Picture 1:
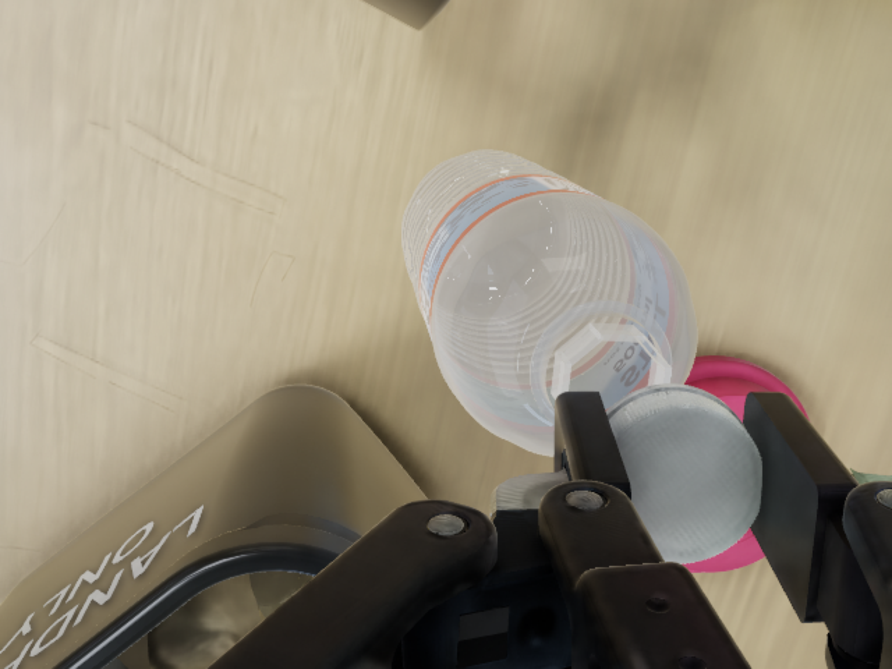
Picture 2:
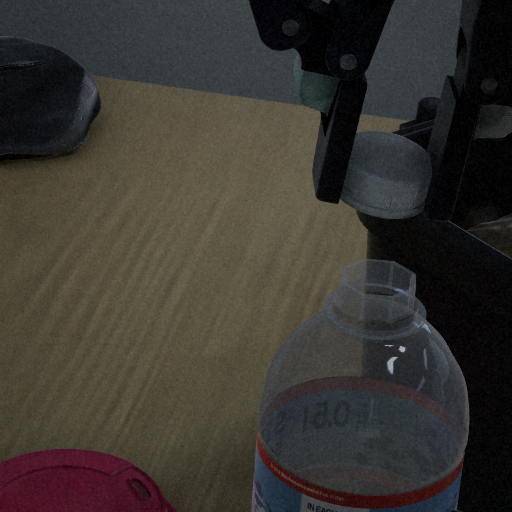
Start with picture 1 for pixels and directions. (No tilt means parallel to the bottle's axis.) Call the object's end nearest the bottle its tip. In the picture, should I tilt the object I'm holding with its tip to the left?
Yes

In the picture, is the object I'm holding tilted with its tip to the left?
No

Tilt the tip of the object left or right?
Left

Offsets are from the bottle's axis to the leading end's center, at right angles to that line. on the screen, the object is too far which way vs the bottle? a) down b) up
a

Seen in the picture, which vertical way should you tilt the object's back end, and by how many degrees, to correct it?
Down, 5°

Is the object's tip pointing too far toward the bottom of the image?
Yes

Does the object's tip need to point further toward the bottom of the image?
No

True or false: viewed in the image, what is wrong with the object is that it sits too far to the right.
True
